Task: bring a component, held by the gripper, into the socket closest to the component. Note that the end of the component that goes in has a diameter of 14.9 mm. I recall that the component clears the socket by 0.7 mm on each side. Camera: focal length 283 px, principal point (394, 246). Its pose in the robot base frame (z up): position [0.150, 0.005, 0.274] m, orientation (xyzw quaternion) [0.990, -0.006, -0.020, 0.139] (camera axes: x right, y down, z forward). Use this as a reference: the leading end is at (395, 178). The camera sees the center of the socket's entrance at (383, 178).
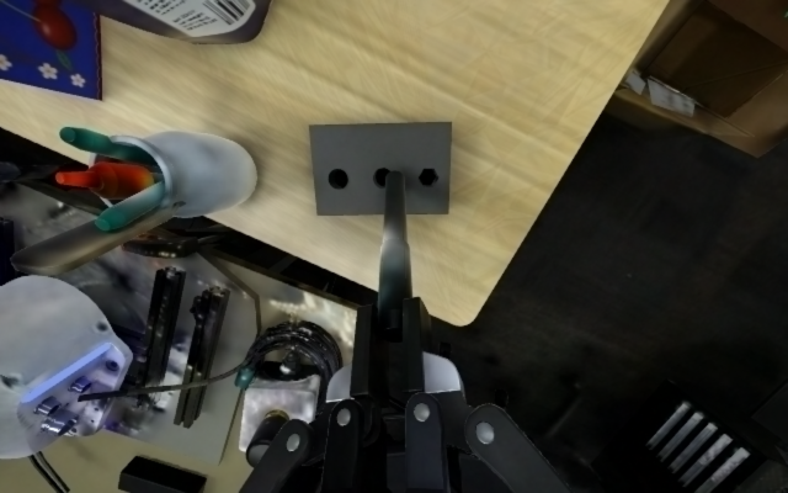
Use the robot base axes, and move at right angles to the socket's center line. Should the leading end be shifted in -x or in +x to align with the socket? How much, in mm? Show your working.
Move right ≈ -9.9 mm, along [1.00, -0.02, 0.00]
Move down in the image ≈ 0.0 mm, along [-0.02, -1.00, 0.00]
x: -9.9 × 1.0 + 0.0 × -0.02 = -9.9 mm
So: 9.9 mm -x
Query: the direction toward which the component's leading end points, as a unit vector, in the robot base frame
[-0.03, 0.45, -0.89]
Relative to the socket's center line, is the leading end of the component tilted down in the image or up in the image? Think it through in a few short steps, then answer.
Leading end at (395, 178)
50 mm back along its center line: (395, 217)
If it were straight, that would be at (392, 182)
The difference has a component of 35.5 px down in the image
At about 1.58 px/mm, that's 35.5 / 1.58 = 22.5 mm
Its rear end leans asin(22.5 / 50) = 27° that way, so its leading end points up in the image
So: up
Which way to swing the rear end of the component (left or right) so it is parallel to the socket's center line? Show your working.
Leading end at (395, 178)
50 mm back along its center line: (395, 217)
If it were straight, that would be at (392, 182)
The difference has a component of 2.6 px right
At about 1.57 px/mm, that's 2.6 / 1.57 = 1.7 mm
Its rear end leans asin(1.7 / 50) = 2° that way, so its leading end points left
So: left
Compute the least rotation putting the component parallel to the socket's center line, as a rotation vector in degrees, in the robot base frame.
[-27, -2, 0]
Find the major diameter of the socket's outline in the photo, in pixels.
21
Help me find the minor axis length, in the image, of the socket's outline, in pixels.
20
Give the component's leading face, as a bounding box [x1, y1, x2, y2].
[385, 170, 404, 187]
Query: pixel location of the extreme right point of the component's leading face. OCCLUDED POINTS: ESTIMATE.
(404, 178)
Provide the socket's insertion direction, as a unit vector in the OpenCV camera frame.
[0.04, -0.28, 0.96]
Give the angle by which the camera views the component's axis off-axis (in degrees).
29
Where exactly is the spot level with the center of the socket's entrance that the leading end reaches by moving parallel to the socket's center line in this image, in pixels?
(395, 178)
